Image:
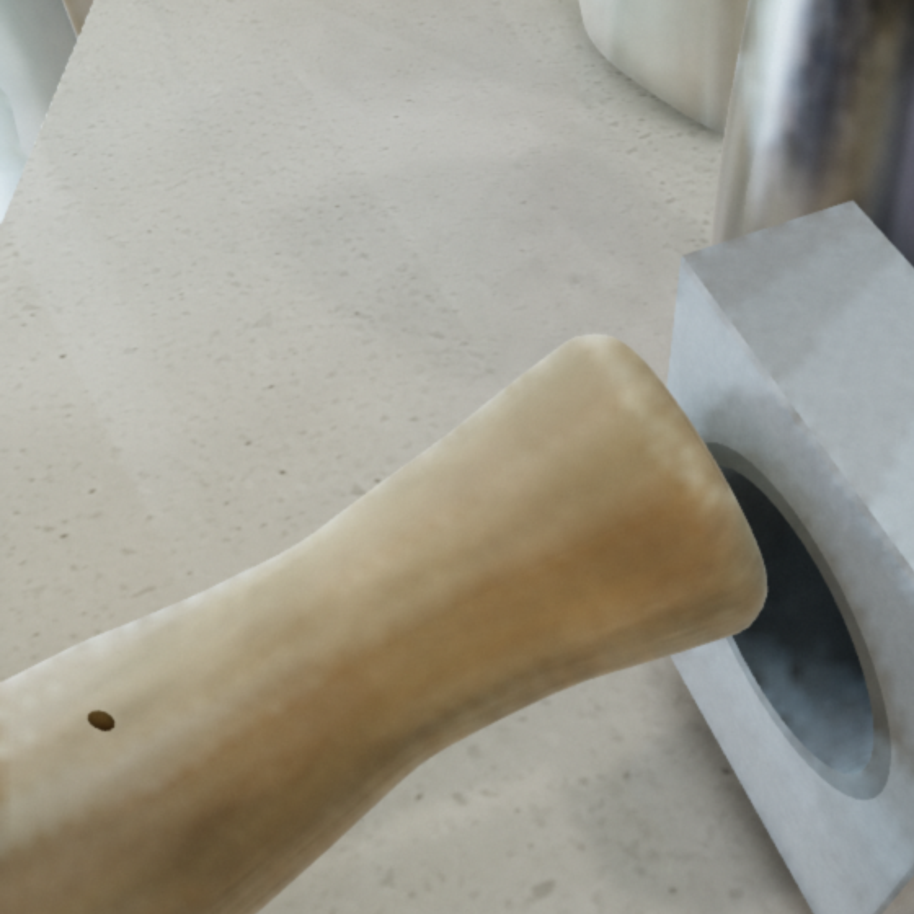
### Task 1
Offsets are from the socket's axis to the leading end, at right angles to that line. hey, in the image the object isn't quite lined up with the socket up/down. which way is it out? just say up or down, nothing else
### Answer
up
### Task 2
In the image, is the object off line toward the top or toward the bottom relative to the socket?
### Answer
Toward the top
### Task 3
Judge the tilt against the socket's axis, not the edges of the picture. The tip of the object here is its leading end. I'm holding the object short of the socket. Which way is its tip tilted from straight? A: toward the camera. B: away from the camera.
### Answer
A
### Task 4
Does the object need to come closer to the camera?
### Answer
No.
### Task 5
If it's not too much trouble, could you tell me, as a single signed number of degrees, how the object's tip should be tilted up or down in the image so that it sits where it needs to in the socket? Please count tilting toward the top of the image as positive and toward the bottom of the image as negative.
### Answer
-9°
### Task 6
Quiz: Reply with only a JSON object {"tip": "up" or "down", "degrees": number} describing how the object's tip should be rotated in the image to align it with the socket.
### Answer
{"tip": "down", "degrees": 9}
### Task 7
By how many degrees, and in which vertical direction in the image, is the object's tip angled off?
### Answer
9° up
